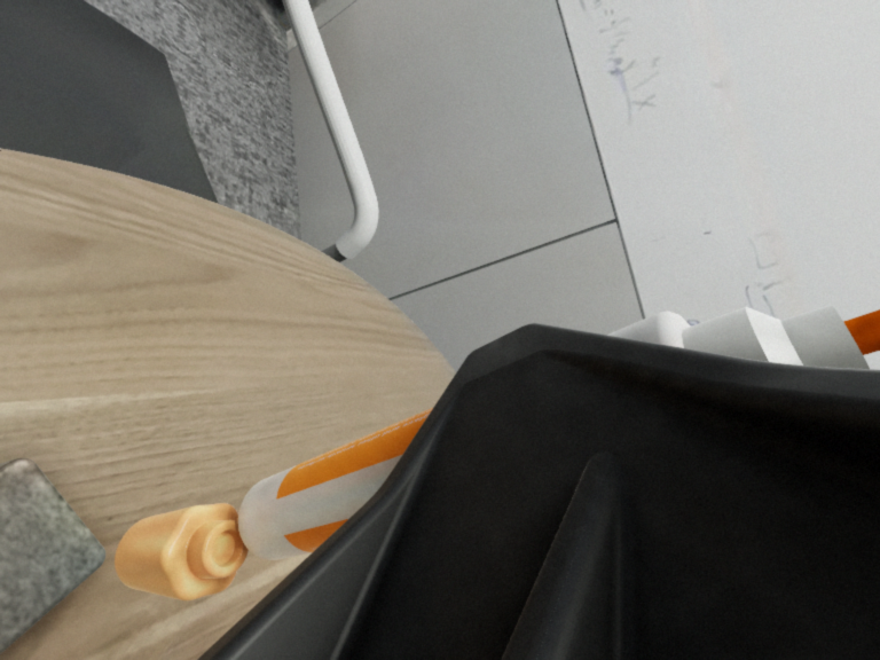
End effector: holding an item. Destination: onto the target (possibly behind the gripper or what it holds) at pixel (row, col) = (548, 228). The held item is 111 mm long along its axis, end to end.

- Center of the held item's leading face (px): (276, 516)
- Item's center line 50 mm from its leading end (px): (432, 469)
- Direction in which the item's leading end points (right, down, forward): [-0.71, 0.39, 0.58]
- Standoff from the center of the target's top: 3.5 mm
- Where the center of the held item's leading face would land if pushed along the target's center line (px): (266, 517)
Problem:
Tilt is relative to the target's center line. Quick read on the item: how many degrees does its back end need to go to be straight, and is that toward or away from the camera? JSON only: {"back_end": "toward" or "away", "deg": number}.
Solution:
{"back_end": "away", "deg": 12}
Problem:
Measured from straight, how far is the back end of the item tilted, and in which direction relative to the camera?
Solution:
12°, toward the camera
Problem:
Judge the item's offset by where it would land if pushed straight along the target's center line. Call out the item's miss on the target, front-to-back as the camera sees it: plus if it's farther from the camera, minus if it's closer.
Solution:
+8.8 mm
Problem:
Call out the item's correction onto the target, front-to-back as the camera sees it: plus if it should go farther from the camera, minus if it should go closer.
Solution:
-8.8 mm
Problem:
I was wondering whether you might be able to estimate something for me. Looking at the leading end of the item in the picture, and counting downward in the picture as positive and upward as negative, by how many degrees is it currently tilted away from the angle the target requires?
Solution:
+5°
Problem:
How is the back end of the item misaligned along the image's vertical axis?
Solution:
Tilted up
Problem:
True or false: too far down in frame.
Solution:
False
